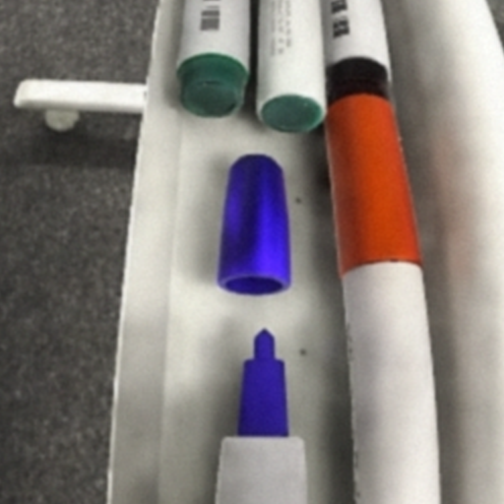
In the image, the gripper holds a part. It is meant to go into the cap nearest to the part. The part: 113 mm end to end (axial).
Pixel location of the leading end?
(264, 327)

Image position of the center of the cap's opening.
(254, 285)

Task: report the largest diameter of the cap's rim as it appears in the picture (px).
58

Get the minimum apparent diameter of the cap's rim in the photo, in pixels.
17

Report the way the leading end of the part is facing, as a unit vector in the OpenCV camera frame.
[0.03, -0.95, 0.32]

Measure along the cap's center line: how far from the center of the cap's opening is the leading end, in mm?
9 mm

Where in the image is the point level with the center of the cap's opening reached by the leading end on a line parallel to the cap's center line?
(265, 286)
